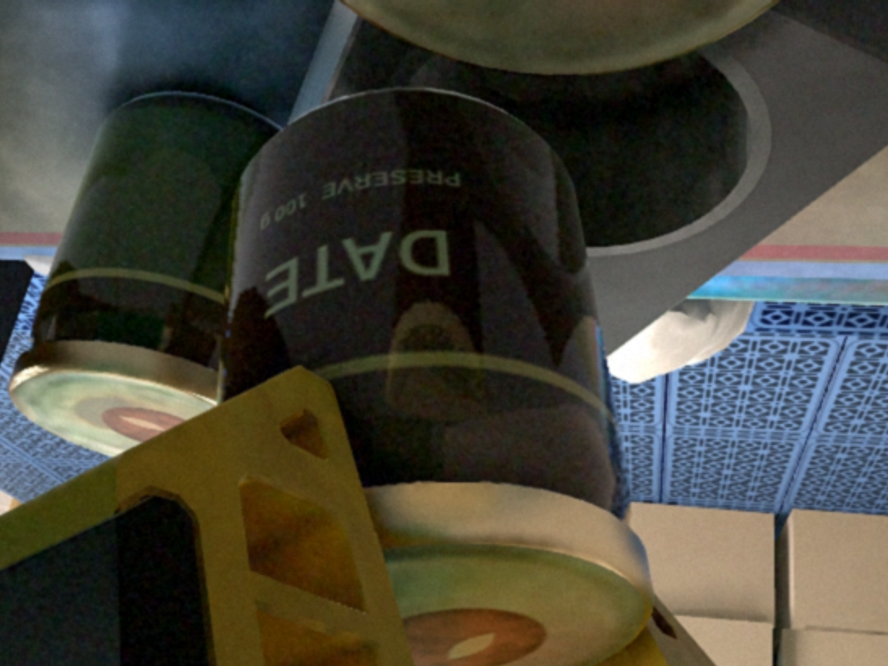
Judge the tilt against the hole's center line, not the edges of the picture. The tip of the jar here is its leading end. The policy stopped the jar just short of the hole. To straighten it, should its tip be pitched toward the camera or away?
Its tip should be pitched toward the camera.
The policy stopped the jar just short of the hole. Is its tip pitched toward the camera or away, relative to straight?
Its tip is pitched away from the camera.
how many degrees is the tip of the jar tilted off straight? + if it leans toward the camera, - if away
-10°
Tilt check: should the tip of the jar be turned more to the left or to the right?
right
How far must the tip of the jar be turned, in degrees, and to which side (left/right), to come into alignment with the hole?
11 degrees, right
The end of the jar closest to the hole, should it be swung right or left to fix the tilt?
It should be swung right.
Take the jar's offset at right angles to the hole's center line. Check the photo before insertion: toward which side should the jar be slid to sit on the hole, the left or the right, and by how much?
The right, 22.2 mm
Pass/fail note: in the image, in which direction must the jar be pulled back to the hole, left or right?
Right
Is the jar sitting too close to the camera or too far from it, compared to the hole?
Too far
